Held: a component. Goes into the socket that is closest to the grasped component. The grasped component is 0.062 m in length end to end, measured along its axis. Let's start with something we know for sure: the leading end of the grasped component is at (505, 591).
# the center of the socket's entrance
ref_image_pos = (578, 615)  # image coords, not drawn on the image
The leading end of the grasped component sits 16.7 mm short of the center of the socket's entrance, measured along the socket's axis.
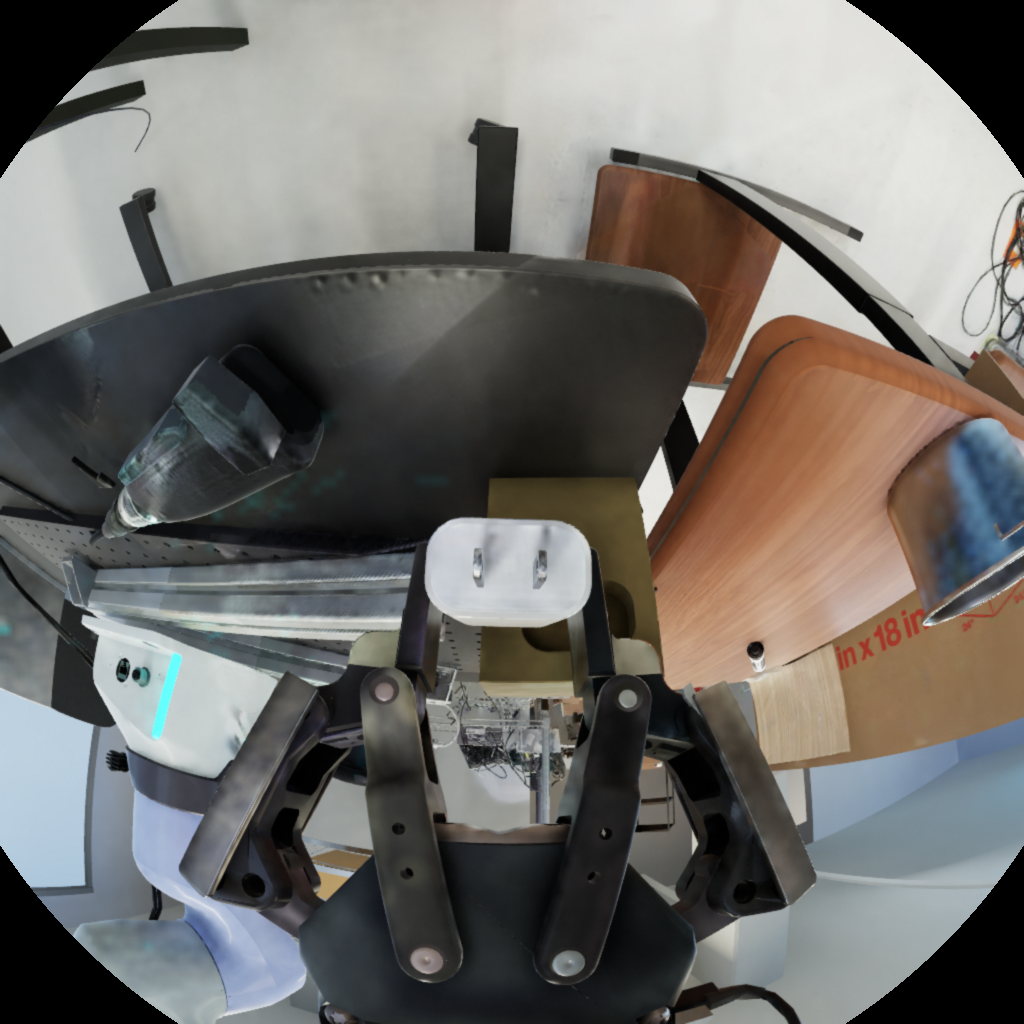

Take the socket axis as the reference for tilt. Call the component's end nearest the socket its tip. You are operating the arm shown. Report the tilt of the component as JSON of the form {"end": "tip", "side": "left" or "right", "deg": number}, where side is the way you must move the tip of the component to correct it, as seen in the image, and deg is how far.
{"end": "tip", "side": "right", "deg": 6}

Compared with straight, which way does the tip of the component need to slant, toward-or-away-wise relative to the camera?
Toward the camera

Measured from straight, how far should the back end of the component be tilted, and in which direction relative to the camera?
16°, away from the camera

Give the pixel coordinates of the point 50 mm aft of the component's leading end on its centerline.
(509, 565)

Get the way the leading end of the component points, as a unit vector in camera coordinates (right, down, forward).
[-0.03, 0.30, 0.95]

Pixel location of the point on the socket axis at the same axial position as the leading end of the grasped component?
(583, 598)

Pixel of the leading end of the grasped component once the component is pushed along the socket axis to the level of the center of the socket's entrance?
(508, 609)

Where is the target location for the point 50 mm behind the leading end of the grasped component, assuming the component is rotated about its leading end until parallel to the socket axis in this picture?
(494, 508)
